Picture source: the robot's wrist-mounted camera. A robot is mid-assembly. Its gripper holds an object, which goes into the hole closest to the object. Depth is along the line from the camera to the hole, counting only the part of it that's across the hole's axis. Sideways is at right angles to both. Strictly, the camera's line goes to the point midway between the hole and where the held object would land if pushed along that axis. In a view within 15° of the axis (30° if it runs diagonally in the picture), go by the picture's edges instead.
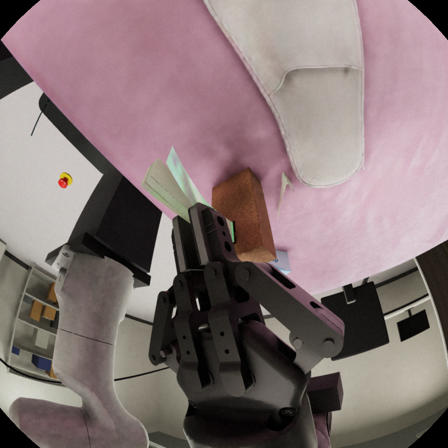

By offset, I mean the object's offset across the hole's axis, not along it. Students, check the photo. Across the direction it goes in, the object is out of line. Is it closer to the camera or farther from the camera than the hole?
Closer
